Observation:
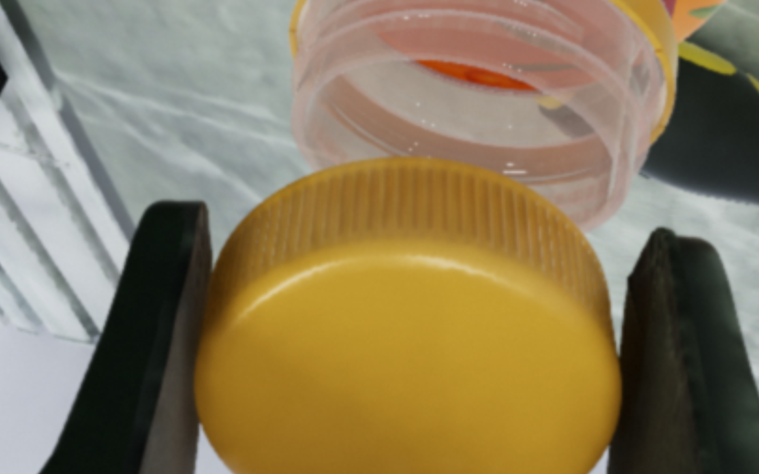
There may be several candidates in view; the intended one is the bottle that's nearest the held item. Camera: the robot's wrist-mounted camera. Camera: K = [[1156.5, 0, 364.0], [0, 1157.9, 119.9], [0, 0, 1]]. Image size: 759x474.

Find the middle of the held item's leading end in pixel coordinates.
[407, 317]
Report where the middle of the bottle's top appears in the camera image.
[455, 160]
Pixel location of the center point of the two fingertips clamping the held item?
[408, 297]
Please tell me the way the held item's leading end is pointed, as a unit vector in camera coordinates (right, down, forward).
[0.04, -0.56, 0.83]
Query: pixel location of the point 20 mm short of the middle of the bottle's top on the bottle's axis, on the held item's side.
[410, 343]
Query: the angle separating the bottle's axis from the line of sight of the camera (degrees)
58°
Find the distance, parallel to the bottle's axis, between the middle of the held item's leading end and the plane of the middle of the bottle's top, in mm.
12.8 mm
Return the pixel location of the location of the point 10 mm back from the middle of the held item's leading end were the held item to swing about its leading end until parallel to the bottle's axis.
[384, 410]
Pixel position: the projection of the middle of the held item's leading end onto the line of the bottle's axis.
[427, 273]
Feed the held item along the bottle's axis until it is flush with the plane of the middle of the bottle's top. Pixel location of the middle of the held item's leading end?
[434, 211]
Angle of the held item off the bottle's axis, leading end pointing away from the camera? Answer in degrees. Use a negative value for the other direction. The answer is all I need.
+23
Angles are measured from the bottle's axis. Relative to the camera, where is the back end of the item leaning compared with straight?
Toward the camera
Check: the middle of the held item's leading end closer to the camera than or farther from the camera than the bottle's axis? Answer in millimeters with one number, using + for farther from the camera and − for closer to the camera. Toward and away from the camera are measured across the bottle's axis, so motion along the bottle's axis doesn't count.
+10.8
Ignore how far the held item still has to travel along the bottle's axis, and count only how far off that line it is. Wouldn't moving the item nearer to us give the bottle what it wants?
Yes
